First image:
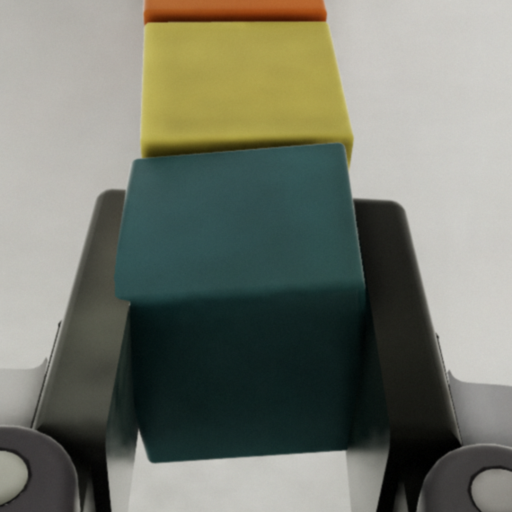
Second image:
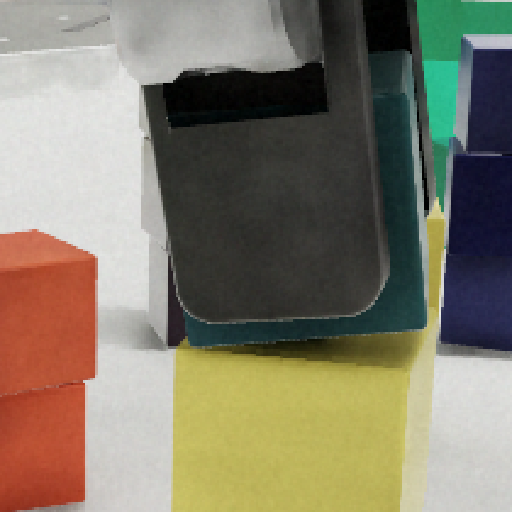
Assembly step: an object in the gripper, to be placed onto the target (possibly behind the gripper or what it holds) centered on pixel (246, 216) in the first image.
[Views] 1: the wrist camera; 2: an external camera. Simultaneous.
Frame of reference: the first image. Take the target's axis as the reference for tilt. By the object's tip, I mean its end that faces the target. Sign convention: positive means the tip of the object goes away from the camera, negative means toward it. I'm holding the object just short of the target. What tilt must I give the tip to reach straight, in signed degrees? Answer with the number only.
-8

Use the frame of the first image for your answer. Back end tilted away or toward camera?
toward

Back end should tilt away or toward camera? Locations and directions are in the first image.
away

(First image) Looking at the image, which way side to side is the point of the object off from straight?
Right

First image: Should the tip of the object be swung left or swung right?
It should be swung left.

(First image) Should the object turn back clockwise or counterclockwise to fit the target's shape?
clockwise
